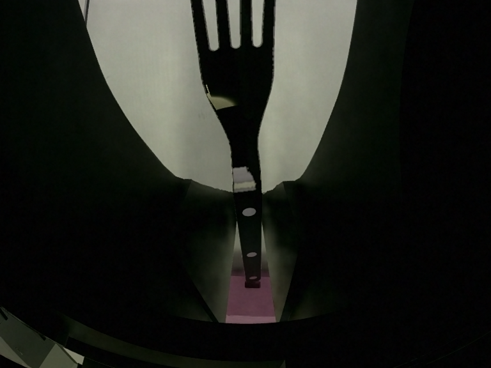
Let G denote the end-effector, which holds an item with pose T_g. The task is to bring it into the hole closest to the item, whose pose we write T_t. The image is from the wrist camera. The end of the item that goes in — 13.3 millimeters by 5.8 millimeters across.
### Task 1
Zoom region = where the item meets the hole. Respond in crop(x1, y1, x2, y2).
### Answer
crop(210, 240, 310, 340)
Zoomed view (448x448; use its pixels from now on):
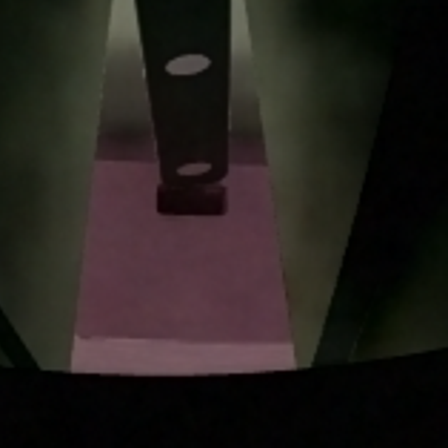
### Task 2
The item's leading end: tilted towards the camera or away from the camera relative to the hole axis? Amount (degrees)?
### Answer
6° away
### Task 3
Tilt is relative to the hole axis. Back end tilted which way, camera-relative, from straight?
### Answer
Toward the camera.
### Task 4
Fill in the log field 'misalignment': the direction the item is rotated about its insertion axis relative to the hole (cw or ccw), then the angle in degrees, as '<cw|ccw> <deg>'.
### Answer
ccw 9
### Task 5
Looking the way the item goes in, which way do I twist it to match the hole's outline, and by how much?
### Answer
Clockwise, 9°
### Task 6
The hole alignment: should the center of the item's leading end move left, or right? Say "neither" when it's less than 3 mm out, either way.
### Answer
neither
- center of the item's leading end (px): [193, 175]
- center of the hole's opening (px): [192, 199]
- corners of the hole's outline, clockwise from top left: [156, 182], [227, 184], [227, 216], [155, 214]
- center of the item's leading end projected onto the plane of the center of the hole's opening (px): [190, 199]
